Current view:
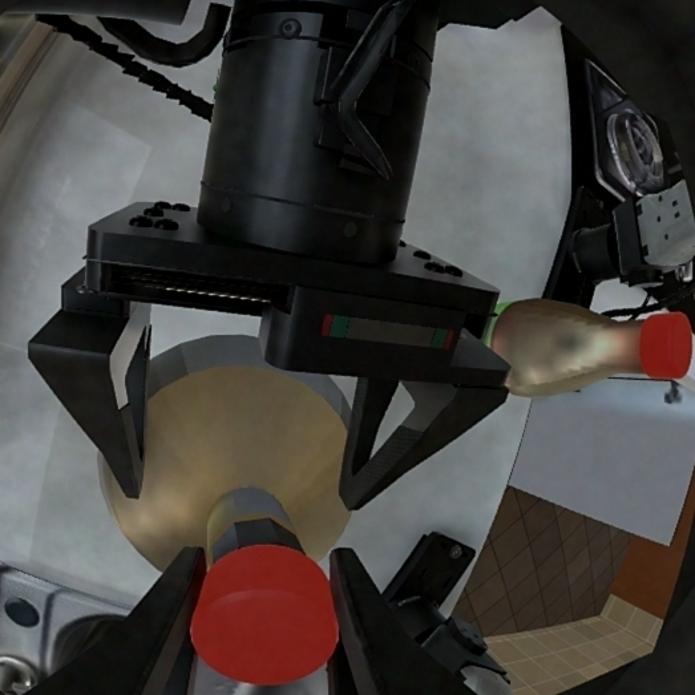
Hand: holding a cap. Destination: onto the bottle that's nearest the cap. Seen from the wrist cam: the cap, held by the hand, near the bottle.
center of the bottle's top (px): [263, 583]
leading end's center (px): [266, 592]
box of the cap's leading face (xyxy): [204, 542, 328, 635]
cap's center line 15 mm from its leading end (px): [264, 629]
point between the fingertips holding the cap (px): [267, 562]
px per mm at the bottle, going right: 3.8
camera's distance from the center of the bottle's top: 11.6 cm
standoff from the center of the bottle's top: 4.6 mm
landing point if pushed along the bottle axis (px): [263, 583]
